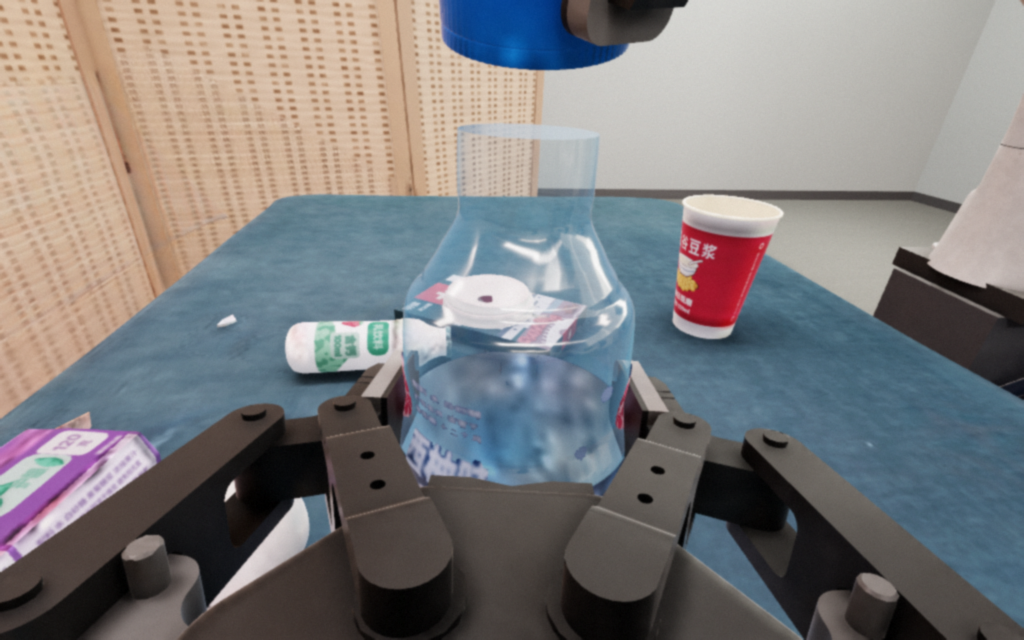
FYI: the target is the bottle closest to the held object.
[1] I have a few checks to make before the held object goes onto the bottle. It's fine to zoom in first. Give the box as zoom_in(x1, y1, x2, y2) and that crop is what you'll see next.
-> zoom_in(400, 0, 700, 300)
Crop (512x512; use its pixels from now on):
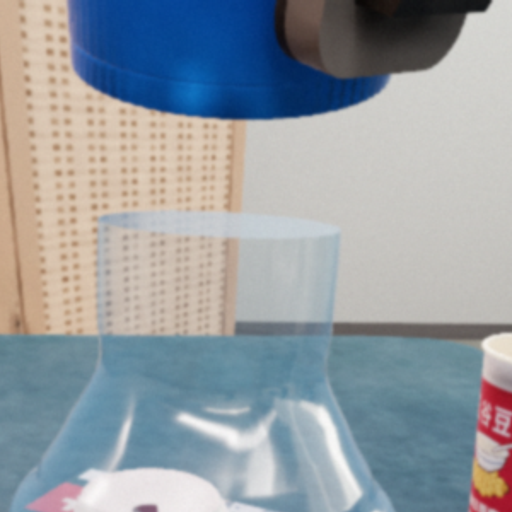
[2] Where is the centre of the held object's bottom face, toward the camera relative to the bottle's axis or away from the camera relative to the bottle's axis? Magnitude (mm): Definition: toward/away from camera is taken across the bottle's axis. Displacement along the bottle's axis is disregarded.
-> Away, 0.3 mm
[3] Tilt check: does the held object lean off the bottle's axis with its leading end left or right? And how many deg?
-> 0 deg
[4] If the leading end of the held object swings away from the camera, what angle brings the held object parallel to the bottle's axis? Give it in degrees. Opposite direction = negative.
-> -19
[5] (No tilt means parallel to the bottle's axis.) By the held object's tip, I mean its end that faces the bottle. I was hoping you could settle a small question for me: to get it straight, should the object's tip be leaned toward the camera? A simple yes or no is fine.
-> Yes
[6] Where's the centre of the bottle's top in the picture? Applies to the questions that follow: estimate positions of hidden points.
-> (219, 221)
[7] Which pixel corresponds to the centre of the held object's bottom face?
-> (231, 62)
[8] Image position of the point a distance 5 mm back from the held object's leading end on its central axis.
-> (233, 17)
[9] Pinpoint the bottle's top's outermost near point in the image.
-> (218, 237)
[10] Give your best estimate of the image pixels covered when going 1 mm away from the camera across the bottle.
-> 0.8
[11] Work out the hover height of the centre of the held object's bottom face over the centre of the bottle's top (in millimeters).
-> 19.0 mm
